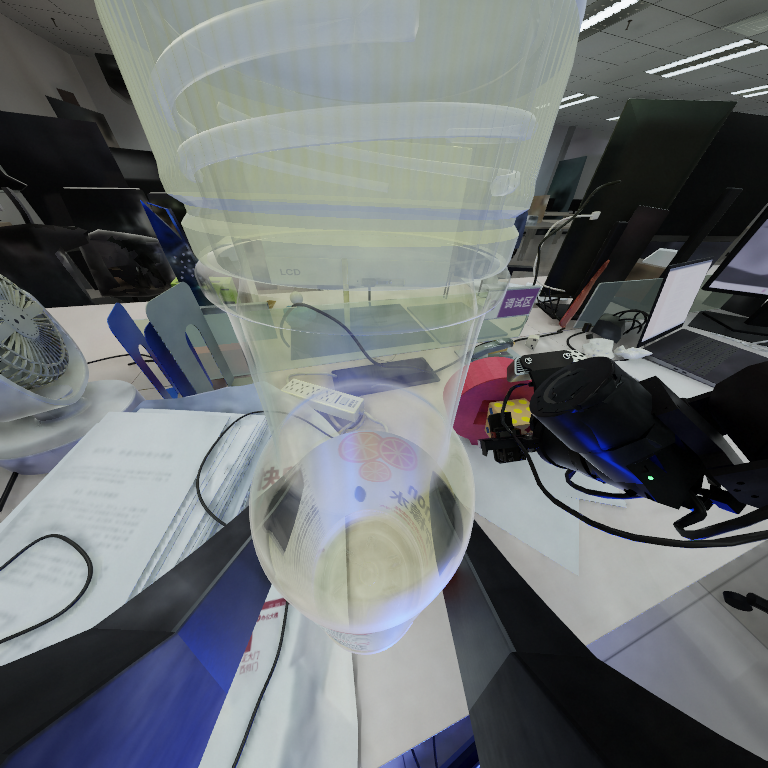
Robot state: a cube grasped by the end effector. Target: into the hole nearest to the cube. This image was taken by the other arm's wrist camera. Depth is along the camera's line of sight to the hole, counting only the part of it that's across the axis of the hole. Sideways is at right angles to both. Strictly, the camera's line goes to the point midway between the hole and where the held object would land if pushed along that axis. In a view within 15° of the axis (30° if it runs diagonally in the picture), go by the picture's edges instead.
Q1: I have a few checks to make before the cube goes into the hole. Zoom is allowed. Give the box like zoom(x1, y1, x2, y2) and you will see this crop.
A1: zoom(460, 360, 560, 460)
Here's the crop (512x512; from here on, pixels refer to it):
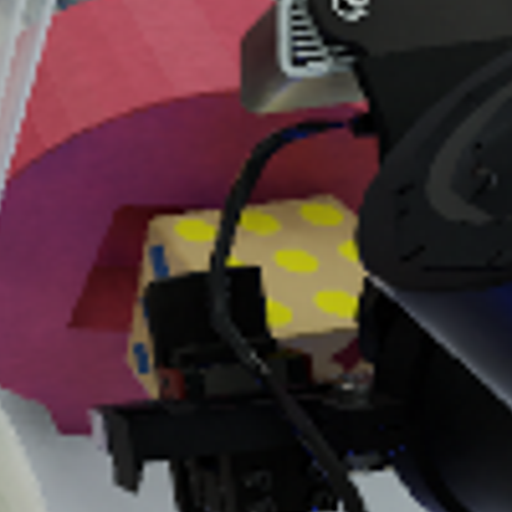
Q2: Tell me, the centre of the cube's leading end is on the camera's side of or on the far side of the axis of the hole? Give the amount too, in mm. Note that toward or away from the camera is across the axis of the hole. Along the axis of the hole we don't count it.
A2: Hard to tell from this view: somewhere between 5.0 mm to the camera's side and 6.0 mm to the far side. A closer look or another angle would help.
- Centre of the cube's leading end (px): (224, 280)
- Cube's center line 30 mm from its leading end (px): (279, 342)
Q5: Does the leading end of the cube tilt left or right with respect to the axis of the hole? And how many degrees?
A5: Left, 10.2°
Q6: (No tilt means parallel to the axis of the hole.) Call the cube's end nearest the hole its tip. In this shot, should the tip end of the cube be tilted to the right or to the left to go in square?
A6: It should be tilted to the right.
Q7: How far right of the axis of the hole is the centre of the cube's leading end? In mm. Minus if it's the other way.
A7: 11.0
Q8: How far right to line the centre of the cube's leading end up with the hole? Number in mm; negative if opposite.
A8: -11.0
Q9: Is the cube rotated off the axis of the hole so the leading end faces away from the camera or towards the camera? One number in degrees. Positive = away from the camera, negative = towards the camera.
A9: 5.3
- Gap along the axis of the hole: 10.0 mm
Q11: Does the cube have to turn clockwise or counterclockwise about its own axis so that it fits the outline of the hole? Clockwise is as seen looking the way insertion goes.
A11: Clockwise
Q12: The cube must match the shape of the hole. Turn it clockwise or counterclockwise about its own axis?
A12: Clockwise
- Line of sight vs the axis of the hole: 51.6°
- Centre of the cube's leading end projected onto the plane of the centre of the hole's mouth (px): (212, 257)
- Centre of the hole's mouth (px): (179, 272)
